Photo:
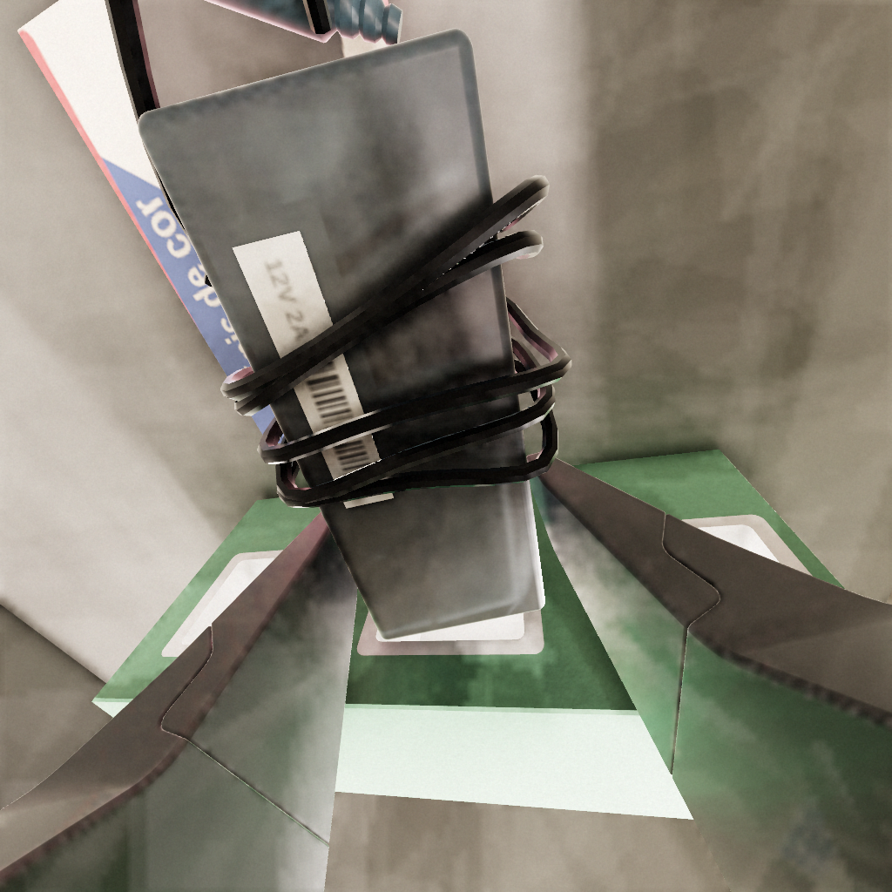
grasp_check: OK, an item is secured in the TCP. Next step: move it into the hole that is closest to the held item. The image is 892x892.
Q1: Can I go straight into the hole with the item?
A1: Not yet. Roll the item 11.2° clockwise, as seen from its rear end. Move the item 2.2 mm to the left and 5.8 mm further from the camera. Then guide it straight in.
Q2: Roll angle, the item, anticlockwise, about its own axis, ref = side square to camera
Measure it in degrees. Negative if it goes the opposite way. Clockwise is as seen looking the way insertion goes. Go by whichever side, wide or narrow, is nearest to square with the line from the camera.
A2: -7.0
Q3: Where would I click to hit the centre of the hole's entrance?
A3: (452, 586)
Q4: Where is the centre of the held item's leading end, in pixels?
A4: (457, 575)
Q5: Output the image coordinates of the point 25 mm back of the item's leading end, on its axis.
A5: (435, 496)
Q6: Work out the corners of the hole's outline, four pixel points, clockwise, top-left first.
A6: (400, 548), (518, 540), (524, 639), (374, 641)
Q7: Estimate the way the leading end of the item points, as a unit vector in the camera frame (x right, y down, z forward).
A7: [0.21, 0.85, 0.48]
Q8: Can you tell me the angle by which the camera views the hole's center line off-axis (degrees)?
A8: 40.2°
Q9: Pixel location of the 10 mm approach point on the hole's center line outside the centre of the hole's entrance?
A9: (444, 562)
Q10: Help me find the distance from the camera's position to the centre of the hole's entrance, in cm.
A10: 11.2 cm
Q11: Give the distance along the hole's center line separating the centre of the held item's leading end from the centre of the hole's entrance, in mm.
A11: 10.3 mm
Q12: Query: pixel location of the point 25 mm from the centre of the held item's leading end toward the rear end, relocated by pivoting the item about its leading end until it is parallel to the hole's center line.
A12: (434, 498)
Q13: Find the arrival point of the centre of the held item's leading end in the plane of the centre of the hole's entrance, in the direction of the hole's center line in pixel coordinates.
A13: (465, 601)
